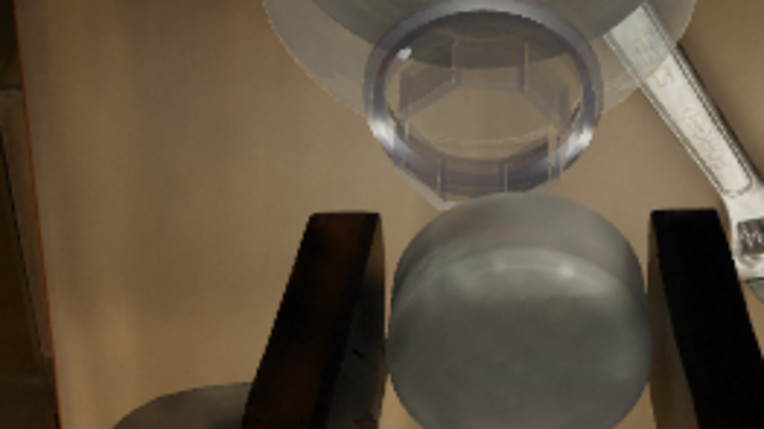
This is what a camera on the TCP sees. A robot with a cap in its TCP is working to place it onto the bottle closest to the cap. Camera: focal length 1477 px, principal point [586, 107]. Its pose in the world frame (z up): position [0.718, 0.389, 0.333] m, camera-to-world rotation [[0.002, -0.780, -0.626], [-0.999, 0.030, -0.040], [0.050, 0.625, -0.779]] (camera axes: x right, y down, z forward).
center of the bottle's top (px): [480, 149]
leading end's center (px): [519, 297]
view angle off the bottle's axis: 40°
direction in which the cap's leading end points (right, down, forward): [-0.04, -0.53, 0.85]

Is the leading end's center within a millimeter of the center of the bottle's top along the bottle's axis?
no
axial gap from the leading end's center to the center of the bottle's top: 26 mm
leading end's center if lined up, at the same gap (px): [479, 310]
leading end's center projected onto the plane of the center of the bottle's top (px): [515, 137]

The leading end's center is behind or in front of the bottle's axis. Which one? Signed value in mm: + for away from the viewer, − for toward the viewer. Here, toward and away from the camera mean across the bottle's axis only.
-2

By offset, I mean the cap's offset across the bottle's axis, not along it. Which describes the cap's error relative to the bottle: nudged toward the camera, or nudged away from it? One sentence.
It's nudged toward the camera.

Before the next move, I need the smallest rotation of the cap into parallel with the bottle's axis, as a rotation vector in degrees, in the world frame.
[1, -7, 0]

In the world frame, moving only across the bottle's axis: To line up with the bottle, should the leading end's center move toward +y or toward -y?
+y

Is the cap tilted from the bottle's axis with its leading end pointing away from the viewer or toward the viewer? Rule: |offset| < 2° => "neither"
away

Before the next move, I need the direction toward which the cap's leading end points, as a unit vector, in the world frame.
[-0.12, -0.01, -0.99]
